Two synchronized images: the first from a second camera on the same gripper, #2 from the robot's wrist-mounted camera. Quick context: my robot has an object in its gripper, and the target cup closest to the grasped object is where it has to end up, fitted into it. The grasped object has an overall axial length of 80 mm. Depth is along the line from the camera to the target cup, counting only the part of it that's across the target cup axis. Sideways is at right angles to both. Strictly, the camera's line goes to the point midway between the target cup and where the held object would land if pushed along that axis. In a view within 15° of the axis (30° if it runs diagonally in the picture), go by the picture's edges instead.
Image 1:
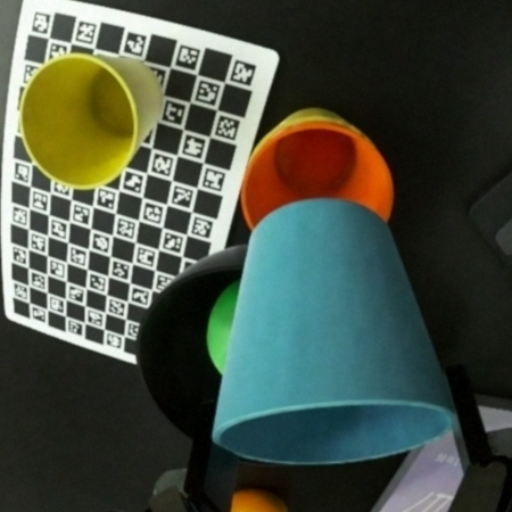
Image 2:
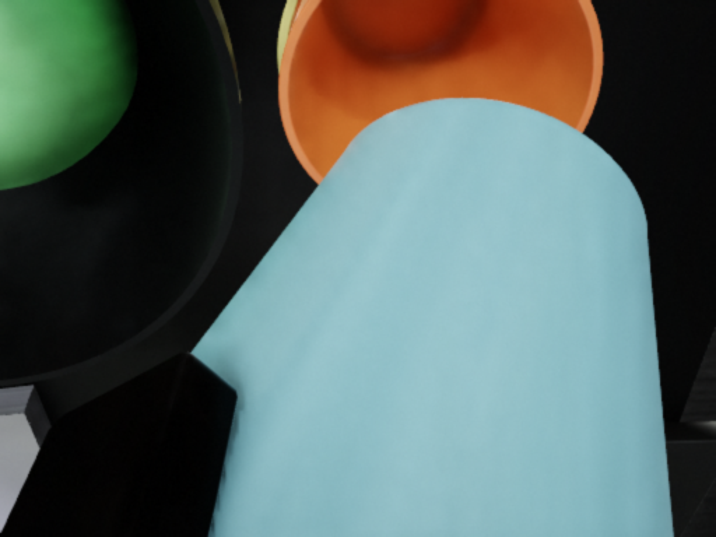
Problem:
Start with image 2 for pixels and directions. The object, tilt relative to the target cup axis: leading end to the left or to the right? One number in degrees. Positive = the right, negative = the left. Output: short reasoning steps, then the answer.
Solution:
Leading end at (482, 221)
50 mm back along its center line: (410, 458)
If it were straight, that would be at (555, 440)
The difference has a component of 146.6 px to the left
At about 7.09 px/mm, that's 146.6 / 7.09 = 20.7 mm
Its tail end leans asin(20.7 / 50) = 24° that way, so its leading end points to the right
Answer: 24

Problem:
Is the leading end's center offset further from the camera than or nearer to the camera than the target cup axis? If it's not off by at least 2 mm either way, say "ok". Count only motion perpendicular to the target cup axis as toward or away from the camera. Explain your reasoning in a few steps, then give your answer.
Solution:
Image 2: leading end at (482, 221), target cup at (441, 96)
Image 1: leading end at (320, 244), target cup at (317, 199)
Let g be the gap along the axis, d the offset away from image 2's camera, and s the offset to the right in image 2
s ≈ 0.0 mm
In image 2 it looks 24.3 mm out along the axis: 0.48 g + 0.88 d = 24.3
In image 1 it looks 0.2 mm across the axis (right is positive): 1.0 d + 0.05 s = 0.2
Solving: g = 50.3 mm, d = 0.2 mm
Answer: ok

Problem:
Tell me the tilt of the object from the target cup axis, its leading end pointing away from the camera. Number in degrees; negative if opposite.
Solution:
-2
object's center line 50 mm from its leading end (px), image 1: (329, 356)
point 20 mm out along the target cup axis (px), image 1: (318, 214)
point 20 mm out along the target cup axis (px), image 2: (455, 138)
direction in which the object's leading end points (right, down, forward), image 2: [0.32, -0.74, 0.60]
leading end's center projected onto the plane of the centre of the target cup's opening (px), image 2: (441, 96)
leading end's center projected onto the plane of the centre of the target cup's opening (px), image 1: (317, 198)
